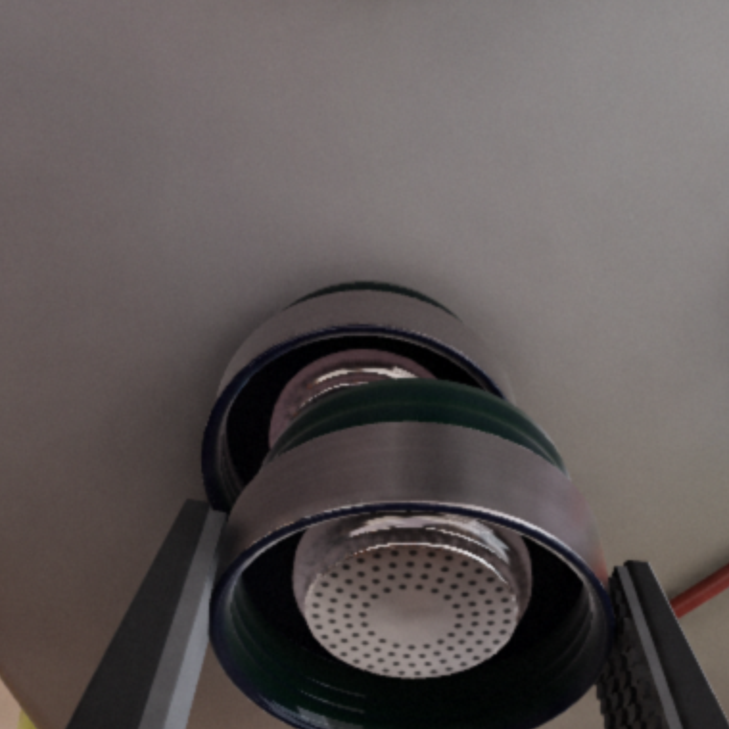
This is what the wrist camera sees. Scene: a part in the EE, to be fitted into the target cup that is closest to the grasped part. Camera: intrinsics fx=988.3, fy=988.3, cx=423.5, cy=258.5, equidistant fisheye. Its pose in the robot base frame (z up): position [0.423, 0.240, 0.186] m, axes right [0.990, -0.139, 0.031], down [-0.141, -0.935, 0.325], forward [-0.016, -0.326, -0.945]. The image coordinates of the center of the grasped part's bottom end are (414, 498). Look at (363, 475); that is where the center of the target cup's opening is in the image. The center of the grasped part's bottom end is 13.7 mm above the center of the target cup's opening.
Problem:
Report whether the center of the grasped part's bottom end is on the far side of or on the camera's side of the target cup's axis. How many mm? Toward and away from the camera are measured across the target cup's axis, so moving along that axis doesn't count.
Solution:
camera's side, 3.2 mm
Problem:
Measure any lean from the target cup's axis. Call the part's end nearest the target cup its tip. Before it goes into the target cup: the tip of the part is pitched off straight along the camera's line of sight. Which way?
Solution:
Toward the lens
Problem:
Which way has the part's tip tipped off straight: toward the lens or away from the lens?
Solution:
Toward the lens, by 11°.
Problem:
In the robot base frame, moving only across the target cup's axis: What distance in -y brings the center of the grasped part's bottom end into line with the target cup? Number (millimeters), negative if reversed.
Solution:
1.5
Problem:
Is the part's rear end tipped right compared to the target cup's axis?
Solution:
no
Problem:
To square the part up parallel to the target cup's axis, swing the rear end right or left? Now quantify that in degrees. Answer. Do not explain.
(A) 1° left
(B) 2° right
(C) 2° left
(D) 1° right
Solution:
B
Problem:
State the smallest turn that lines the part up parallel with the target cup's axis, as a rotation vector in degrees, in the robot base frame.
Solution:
[-10, 4, 0]
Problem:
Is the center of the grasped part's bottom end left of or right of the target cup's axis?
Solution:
right
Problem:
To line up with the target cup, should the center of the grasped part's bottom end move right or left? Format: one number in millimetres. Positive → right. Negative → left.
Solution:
-10.3
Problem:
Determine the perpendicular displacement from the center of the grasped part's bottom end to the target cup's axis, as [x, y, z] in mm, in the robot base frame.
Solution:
[-10.6, -1.5, 0.0]
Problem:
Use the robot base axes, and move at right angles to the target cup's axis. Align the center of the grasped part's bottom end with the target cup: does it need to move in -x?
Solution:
yes
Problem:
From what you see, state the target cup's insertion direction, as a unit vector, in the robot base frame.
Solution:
[0.00, 0.00, -1.00]
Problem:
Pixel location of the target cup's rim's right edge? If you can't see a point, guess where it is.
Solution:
(519, 475)
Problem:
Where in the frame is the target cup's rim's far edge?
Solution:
(364, 597)
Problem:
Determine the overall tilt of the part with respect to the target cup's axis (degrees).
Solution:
11°
